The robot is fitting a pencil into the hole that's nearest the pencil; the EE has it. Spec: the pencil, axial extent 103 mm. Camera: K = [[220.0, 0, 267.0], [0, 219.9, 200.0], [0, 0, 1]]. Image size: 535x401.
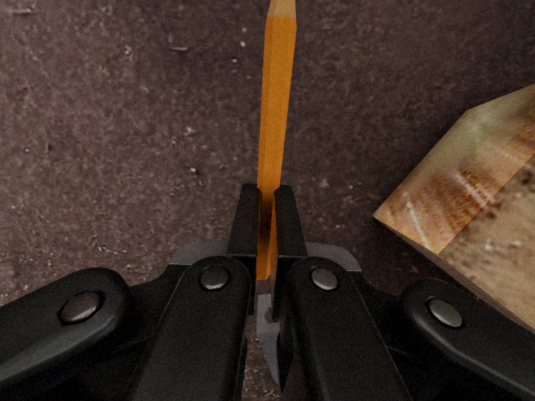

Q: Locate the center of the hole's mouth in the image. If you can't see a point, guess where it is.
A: [273, 314]
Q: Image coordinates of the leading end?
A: [261, 274]
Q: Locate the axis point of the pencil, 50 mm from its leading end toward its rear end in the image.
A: [269, 167]
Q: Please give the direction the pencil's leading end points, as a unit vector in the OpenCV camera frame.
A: [-0.07, 0.87, 0.49]
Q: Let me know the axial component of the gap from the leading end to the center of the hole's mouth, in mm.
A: 32.7 mm
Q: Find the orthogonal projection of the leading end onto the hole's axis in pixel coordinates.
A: [259, 270]
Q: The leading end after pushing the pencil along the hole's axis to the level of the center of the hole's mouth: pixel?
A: [274, 318]
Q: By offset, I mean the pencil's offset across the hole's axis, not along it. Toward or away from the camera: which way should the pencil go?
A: Away from the camera
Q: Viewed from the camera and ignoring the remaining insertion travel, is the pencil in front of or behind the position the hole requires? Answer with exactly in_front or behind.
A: in_front
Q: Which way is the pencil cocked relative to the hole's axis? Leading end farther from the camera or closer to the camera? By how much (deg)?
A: farther, 4°
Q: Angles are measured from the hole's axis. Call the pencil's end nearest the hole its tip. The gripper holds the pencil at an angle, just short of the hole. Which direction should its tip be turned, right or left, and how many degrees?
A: Right, 15 degrees
